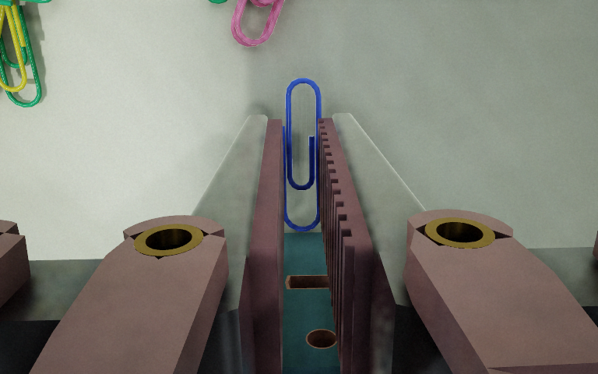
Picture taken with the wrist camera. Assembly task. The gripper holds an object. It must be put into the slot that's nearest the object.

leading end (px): x=301, y=231
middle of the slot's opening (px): x=318, y=281
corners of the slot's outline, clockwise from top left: x=288, y=276, x=346, y=275, x=348, y=287, x=288, y=288
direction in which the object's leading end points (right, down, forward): [0.02, 0.96, 0.28]
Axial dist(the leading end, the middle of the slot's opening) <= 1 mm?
no
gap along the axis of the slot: 11.3 mm
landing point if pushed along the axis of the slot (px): x=302, y=276
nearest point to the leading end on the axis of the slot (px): x=317, y=236
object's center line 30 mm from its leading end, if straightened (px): x=299, y=96
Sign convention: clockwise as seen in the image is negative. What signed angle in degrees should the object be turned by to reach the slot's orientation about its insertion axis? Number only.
9
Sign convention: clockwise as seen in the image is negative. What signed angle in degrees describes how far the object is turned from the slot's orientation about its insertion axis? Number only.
-9
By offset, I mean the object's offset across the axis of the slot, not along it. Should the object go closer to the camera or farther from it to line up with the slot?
Closer
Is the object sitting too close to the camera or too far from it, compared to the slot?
Too far
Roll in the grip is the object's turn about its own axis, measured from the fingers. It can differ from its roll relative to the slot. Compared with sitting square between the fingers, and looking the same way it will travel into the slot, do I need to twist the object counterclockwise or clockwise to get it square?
counterclockwise
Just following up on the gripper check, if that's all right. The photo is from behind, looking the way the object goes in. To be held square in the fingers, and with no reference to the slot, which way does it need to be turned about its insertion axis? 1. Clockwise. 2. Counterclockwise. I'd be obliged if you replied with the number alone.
2
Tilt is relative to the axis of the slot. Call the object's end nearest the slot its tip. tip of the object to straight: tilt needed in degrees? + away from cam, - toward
+3°
